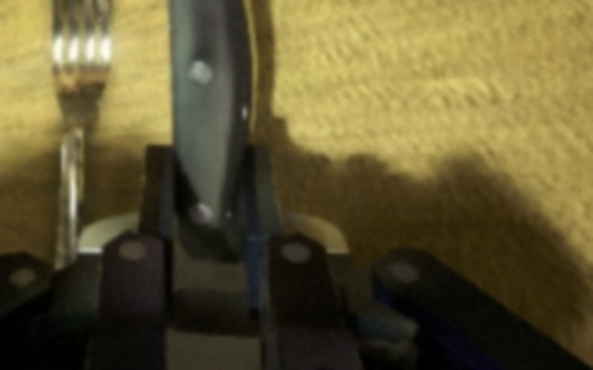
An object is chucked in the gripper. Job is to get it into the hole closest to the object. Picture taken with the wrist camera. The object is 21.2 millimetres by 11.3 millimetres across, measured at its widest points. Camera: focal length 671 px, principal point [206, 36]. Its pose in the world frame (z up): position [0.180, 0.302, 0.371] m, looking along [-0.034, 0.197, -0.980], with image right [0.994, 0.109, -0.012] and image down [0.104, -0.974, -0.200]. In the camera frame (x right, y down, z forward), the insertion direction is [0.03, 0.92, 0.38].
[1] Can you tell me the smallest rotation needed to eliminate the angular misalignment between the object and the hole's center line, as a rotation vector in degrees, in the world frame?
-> [-1, -1, 1]

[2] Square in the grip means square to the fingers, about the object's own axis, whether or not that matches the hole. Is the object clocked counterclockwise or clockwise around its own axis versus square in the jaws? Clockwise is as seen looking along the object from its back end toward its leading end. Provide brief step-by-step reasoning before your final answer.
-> Across its leading end, its midline runs from [192, 250] to [245, 255]
Square in the fingers, that would run from [191, 253] to [245, 252]
So it's rolled about 11° clockwise
Answer: clockwise

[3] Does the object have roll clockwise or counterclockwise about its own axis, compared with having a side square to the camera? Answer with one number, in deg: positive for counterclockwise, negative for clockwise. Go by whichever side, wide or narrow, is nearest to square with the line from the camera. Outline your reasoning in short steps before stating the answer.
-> Across its leading end, its midline runs from [192, 250] to [245, 255]
Square to the camera, that would run from [191, 253] to [245, 252]
So it's rolled about 9° clockwise
Answer: -9

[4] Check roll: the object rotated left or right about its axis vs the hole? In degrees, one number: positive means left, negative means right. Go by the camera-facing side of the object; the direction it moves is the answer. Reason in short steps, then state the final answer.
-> Across its leading end, its midline runs from [192, 250] to [245, 255]
Matched to the hole, that would run from [191, 250] to [245, 255]
So it's rolled about 2° left
Answer: 2

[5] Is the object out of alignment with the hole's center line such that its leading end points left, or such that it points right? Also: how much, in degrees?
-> left, 1°

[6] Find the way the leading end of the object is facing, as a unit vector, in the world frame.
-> [0.10, -0.82, -0.57]

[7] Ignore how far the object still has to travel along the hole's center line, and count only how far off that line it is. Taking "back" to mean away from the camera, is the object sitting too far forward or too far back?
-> too far back

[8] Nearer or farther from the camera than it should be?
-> farther

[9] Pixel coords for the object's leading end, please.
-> [218, 253]

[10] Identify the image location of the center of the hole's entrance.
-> [217, 311]

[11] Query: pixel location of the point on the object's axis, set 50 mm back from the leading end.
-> [217, 84]

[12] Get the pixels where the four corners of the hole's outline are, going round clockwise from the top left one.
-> [175, 287], [267, 293], [264, 339], [164, 331]

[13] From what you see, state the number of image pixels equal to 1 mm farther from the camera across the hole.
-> 2.9

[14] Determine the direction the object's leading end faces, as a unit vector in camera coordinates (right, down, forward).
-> [0.01, 0.92, 0.39]

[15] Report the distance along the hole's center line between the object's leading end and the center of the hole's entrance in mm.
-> 13.5 mm

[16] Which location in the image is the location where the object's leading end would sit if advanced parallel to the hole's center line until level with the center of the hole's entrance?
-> [219, 292]

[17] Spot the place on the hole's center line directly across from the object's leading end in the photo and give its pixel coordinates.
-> [216, 271]

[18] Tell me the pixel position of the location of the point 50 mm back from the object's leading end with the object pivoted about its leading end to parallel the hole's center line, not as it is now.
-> [213, 83]
